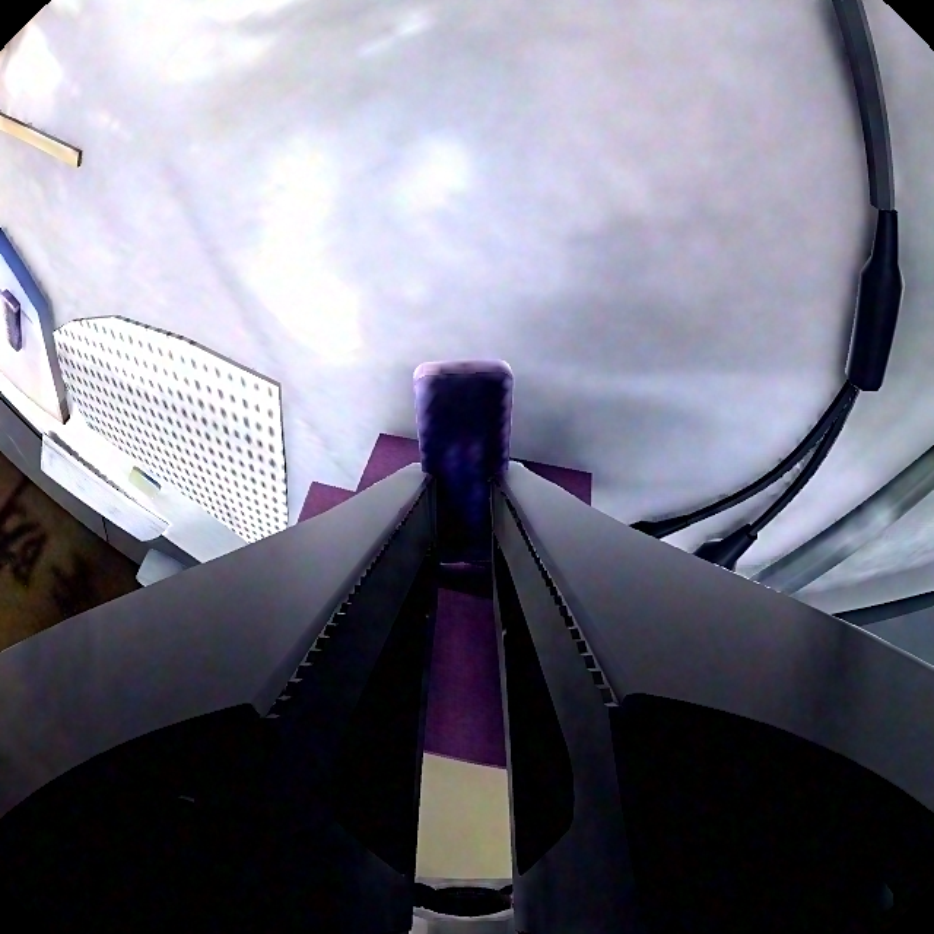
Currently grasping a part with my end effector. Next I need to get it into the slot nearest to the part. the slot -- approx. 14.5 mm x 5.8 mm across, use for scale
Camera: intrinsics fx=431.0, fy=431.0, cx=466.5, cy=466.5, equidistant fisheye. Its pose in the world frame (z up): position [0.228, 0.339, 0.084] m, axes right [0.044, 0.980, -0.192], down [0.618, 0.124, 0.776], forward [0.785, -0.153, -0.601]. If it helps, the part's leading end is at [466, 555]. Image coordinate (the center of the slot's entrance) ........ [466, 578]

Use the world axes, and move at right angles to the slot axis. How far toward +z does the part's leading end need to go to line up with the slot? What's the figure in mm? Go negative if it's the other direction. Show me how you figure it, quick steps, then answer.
Move to the right ≈ 0.1 mm, along [0.05, 0.98, -0.19]
Move toward the bottom of the picture ≈ 3.7 mm, along [0.23, 0.18, 0.96]
z: 0.1 × -0.19 + 3.7 × 0.96 = 3.5 mm
Final answer: 3.5
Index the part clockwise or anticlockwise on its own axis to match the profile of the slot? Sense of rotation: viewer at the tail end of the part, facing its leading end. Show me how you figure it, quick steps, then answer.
Across its leading end, its midline runs from [432, 557] to [500, 553]
Matched to the slot, that would run from [433, 549] to [499, 561]
So it's rolled about 17° anticlockwise
Final answer: Clockwise
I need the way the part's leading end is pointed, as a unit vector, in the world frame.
[0.98, 0.00, 0.18]
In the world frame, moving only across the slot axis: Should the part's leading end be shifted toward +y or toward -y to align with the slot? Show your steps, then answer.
Move to the right ≈ 0.1 mm, along [0.05, 0.98, -0.19]
Move toward the bottom of the picture ≈ 3.7 mm, along [0.23, 0.18, 0.96]
y: 0.1 × 0.98 + 3.7 × 0.18 = 0.8 mm
Final answer: +y
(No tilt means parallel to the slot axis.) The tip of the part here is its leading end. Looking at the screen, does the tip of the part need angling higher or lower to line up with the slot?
Higher
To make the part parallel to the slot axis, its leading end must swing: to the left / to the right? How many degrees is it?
1 deg left
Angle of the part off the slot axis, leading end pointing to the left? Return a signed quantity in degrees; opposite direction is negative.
-1
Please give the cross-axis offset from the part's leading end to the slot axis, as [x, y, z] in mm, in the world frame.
[0.9, 0.7, 3.5]
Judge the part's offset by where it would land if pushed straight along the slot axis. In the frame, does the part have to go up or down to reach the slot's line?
It has to go down in the frame.
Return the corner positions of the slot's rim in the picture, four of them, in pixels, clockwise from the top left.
[433, 555], [506, 571], [500, 601], [426, 584]
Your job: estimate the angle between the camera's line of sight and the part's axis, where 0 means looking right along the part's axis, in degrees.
37
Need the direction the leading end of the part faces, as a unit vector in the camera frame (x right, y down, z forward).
[0.01, 0.75, 0.67]
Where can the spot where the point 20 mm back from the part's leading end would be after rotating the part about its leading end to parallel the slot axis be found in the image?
[467, 523]
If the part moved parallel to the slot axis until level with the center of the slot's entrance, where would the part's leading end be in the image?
[466, 559]
